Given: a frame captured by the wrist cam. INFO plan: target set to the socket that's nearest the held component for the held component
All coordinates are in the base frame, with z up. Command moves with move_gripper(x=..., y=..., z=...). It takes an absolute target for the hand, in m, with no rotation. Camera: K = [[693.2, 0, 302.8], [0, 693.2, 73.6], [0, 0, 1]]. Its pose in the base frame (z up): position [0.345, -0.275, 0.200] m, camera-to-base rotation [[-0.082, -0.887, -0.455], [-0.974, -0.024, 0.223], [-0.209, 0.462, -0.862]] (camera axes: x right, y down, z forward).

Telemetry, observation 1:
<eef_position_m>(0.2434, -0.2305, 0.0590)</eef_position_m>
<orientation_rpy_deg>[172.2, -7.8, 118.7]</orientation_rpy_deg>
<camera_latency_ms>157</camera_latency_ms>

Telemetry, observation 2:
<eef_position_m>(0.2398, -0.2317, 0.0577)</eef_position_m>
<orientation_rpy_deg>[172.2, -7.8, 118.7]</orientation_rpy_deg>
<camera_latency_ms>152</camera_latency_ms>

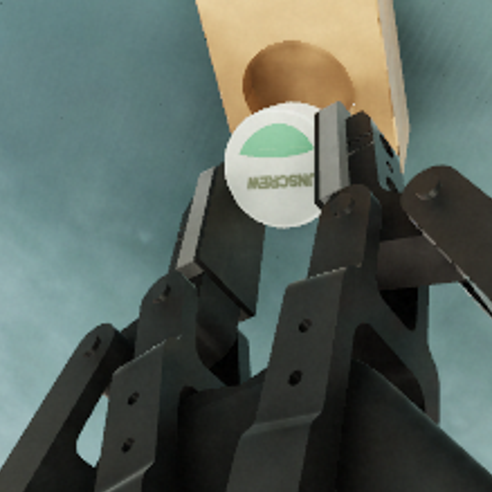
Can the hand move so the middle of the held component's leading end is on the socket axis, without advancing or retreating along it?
move_gripper(x=0.2496, y=-0.2287, z=0.0577)
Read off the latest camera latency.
152 ms
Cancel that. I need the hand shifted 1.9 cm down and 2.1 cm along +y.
move_gripper(x=0.2398, y=-0.2107, z=0.0387)
